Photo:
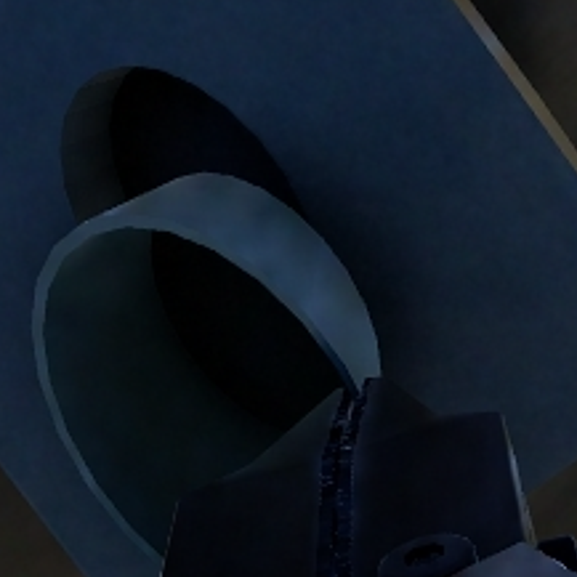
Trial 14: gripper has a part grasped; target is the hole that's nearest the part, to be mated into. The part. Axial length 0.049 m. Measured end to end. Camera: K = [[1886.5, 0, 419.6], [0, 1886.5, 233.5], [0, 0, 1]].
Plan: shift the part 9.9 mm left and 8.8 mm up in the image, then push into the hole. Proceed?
No. Tilt the part's tail end 3° up in the image, pivoting on its leading end. Then make that move, and guide it straight in.

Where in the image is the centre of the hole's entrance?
(191,221)

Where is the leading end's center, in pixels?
(264,307)

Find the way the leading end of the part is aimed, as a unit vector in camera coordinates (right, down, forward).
[0.02, -0.20, 0.98]

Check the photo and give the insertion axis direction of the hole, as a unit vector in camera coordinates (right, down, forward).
[0.04, -0.14, 0.99]

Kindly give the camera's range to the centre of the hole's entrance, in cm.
23.0 cm

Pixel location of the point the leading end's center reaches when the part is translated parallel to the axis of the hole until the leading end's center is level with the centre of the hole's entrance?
(273,293)
